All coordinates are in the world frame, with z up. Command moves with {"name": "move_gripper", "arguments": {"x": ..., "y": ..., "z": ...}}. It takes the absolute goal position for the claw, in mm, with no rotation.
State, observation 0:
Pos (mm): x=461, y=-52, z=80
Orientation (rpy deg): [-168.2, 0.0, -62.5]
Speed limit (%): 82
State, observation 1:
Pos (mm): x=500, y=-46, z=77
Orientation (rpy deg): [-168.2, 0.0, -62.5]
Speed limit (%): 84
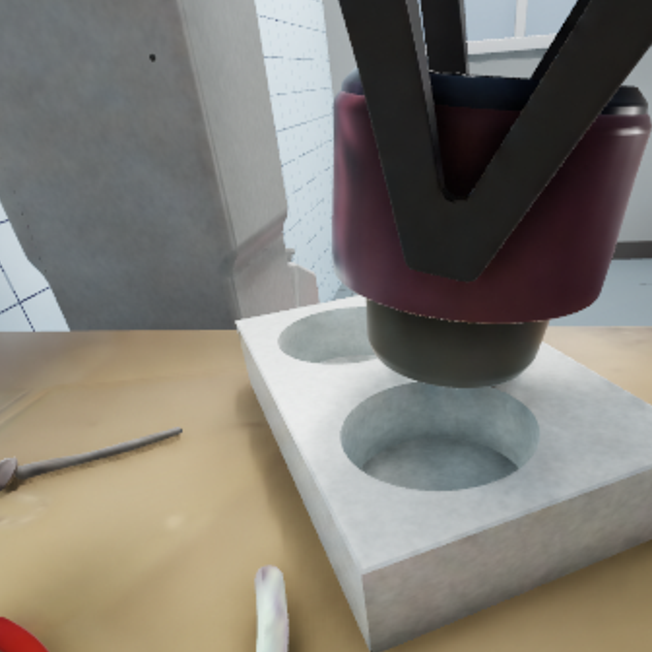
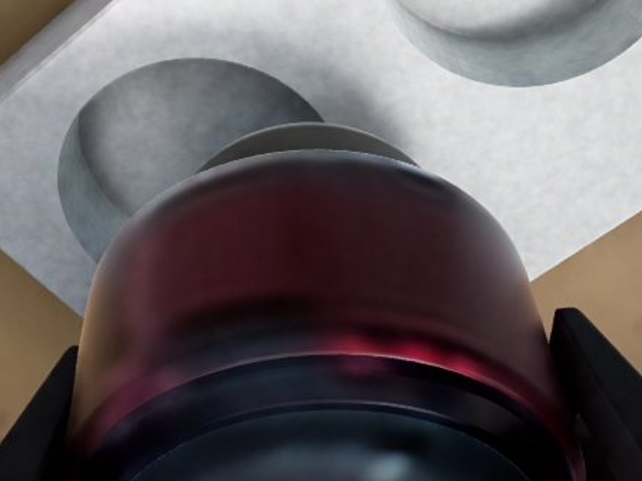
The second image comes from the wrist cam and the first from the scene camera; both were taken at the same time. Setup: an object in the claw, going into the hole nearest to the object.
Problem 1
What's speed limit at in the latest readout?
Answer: 84%
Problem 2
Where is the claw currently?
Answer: x=500, y=-46, z=77
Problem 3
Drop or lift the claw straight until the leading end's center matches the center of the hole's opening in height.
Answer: {"name": "move_gripper", "arguments": {"x": 500, "y": -46, "z": 63}}
